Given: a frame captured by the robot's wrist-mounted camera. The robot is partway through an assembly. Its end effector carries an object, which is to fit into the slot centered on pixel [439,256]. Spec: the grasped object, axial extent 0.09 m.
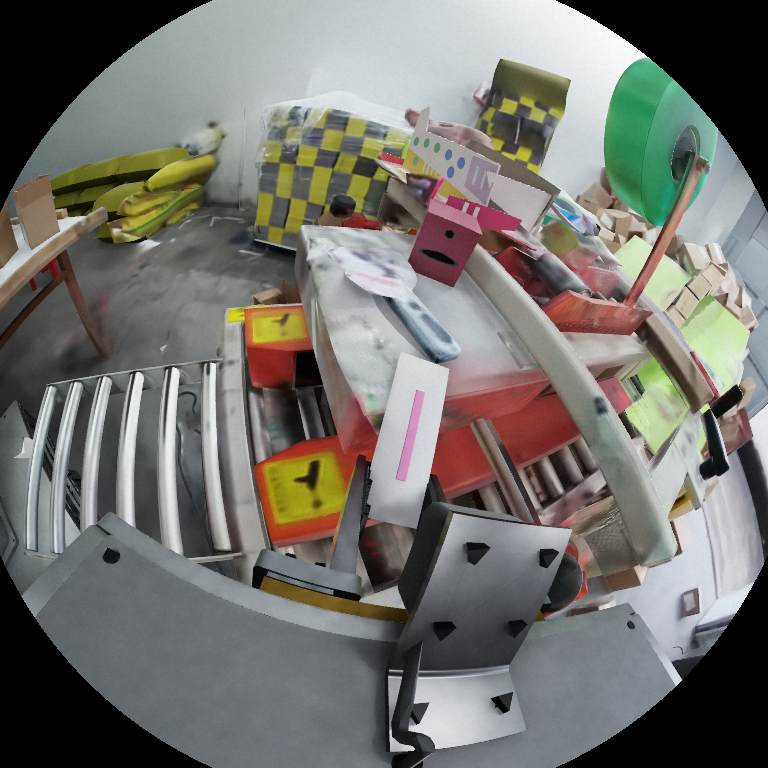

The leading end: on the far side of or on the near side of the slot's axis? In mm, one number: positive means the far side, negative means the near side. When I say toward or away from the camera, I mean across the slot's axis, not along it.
14.4

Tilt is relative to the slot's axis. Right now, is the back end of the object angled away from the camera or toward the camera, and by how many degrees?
Away from the camera, 14 degrees

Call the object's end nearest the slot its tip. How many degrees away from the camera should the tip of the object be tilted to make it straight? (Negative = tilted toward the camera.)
14°

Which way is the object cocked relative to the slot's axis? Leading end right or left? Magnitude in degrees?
right, 4°

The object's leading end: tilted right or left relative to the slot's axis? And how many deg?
right, 4°

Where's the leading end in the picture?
(425, 360)

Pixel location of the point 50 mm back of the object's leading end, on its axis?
(407, 444)

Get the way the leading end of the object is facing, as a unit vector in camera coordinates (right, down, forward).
[0.24, -0.87, 0.43]

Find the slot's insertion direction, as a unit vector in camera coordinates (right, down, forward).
[0.18, -0.75, 0.64]

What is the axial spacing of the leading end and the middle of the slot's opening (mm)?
113.5 mm

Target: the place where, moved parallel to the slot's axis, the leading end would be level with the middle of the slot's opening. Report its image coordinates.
(434, 271)

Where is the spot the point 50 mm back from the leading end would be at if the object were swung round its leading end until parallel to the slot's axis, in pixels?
(416, 435)

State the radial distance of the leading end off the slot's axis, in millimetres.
14.7 mm

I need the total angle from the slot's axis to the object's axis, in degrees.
15°
